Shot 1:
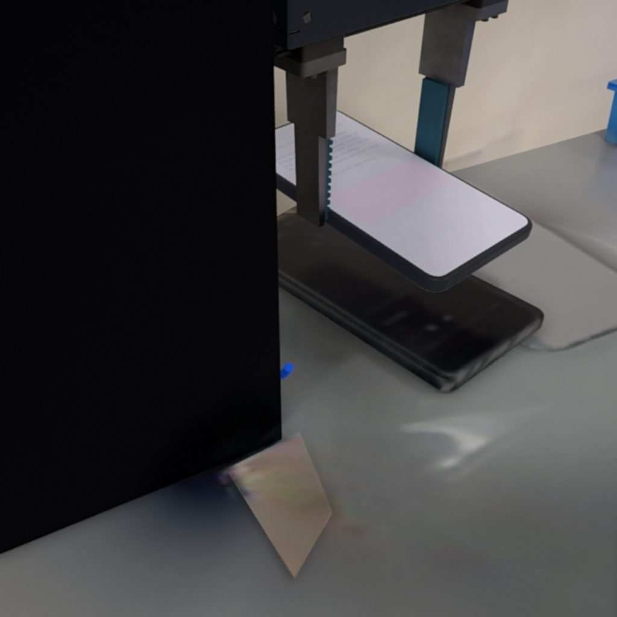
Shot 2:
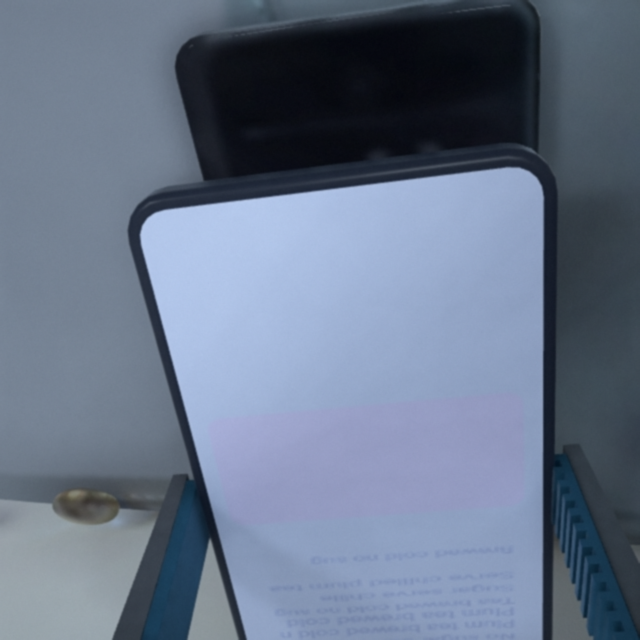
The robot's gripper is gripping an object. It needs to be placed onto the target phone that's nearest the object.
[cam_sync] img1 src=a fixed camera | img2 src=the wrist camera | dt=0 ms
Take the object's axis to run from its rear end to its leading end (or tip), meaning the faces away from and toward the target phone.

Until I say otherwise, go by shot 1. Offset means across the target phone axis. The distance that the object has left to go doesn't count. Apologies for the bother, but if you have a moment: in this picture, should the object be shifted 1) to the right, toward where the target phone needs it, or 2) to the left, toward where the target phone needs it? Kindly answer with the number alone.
1
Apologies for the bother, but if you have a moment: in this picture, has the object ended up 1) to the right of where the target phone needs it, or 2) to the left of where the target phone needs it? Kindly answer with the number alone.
2
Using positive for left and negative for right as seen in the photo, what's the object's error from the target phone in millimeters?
+1.3 mm
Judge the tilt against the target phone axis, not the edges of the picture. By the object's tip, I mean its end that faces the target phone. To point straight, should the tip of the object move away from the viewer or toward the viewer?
toward
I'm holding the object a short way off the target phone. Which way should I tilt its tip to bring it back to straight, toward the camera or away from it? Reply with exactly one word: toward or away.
toward
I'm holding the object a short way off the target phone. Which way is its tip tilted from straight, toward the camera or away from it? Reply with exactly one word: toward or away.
away
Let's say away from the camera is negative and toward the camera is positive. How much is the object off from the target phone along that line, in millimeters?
-10.4 mm
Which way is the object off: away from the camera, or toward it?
away
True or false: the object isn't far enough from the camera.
False
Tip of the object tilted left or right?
Left
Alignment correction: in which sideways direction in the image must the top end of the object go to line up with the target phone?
Left
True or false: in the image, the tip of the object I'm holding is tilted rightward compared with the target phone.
False
